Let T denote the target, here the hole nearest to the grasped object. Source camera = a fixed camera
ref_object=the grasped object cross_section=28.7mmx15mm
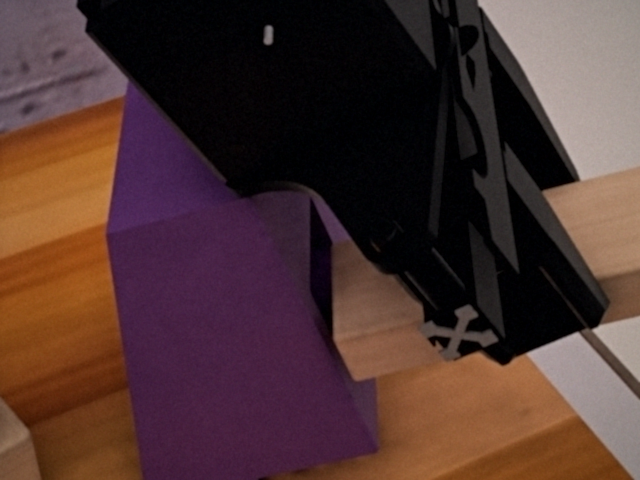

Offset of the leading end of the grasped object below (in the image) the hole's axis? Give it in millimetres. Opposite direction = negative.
10.6
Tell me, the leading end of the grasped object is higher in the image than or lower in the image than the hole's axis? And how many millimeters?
10.6 mm lower
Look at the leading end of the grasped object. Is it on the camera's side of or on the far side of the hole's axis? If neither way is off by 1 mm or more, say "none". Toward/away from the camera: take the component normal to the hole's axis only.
camera's side
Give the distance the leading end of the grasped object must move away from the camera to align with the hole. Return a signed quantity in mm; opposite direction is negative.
6.9
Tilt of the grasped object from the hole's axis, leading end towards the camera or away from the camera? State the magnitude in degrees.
1° towards
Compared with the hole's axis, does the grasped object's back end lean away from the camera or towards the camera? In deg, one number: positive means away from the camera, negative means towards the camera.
1
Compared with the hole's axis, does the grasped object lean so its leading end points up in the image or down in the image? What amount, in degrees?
0°
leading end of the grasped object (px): (341, 311)
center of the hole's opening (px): (322, 266)
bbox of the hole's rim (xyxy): [309, 194, 335, 341]
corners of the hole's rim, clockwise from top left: (310, 194), (333, 244), (335, 341), (309, 291)
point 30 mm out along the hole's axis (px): (453, 234)
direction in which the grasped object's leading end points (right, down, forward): [-0.95, 0.24, 0.22]
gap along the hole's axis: 3.4 mm
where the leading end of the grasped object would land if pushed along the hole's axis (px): (326, 315)
